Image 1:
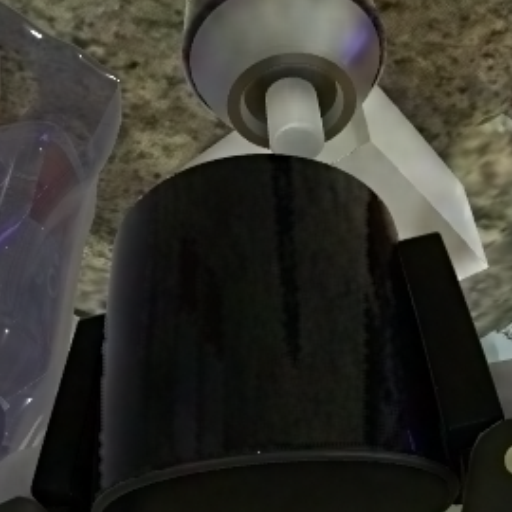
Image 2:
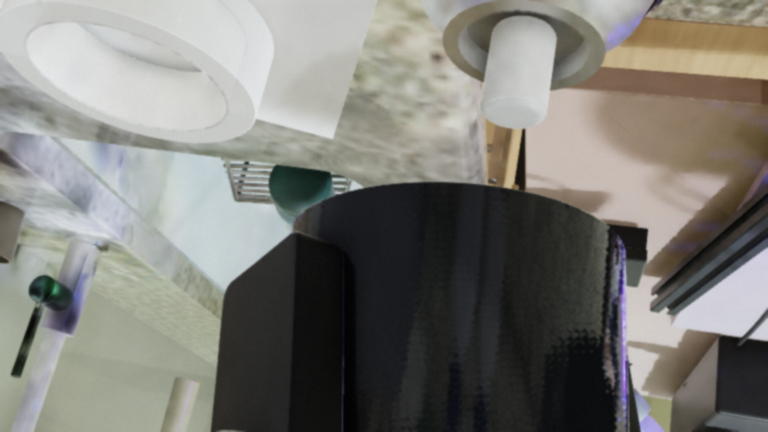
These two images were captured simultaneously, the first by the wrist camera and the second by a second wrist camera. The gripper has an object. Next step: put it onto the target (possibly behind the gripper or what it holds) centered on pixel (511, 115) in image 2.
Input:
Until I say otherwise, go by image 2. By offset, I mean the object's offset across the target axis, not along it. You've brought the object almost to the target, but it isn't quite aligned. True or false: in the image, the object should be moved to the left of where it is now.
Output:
False
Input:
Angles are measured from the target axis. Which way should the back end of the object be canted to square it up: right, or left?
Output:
It should be canted left.
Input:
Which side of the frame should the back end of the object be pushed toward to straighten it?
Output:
Left
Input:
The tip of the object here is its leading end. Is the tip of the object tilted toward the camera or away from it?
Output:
away
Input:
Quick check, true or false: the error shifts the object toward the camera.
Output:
True
